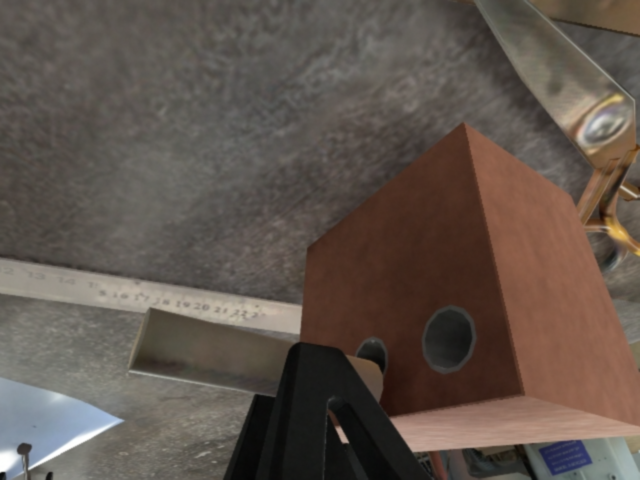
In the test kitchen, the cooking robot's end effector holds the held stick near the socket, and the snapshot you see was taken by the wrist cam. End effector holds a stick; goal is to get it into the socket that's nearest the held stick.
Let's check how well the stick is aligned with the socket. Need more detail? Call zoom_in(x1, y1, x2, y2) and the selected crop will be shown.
zoom_in(230, 230, 480, 480)
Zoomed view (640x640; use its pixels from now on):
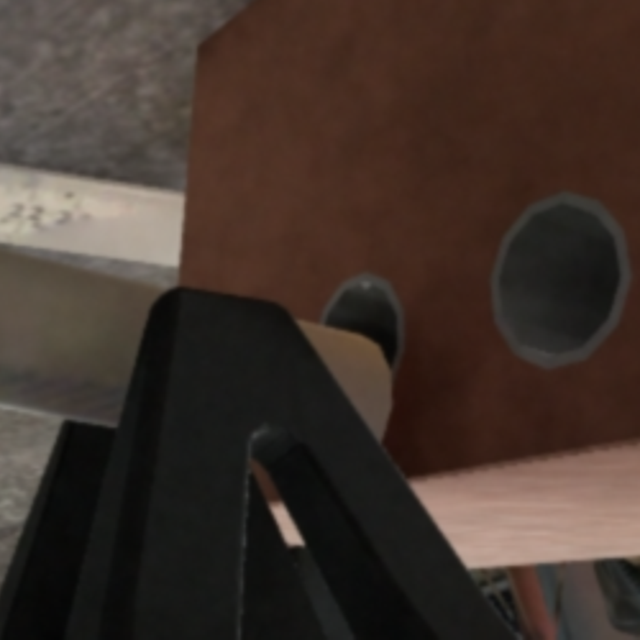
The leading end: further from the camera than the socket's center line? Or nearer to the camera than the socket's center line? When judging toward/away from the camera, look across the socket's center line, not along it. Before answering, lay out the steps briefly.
Leading end at (352, 399), socket at (356, 345)
Gap along the axis ≈ 2.8 mm
Pushed straight in, it lands at (371, 404)
Its miss has a component of 25.3 px nearer to the camera
Scale that way ≈ 5.52 px/mm
Offset = 25.3 / 5.52 = 4.6 mm
So: nearer
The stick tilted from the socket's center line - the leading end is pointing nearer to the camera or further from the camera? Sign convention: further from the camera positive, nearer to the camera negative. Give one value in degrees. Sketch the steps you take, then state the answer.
Leading end at (352, 399)
30 mm back along its center line: (108, 350)
If it were straight, that would be at (110, 345)
The difference has a component of 1.6 px further from the camera
At about 4.28 px/mm, that's 1.6 / 4.28 = 0.4 mm
Its back end leans asin(0.4 / 30) = 1° that way, so its leading end points nearer to the camera
So: -1
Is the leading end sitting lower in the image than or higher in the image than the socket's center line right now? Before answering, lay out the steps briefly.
Leading end at (352, 399), socket at (356, 345)
Gap along the axis ≈ 2.8 mm
Pushed straight in, it lands at (371, 404)
Its miss has a component of 53.8 px toward the bottom of the picture
Scale that way ≈ 9.16 px/mm
Offset = 53.8 / 9.16 = 5.9 mm
So: lower
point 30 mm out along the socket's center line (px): (131, 287)
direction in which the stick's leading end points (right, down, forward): [0.85, 0.32, 0.43]
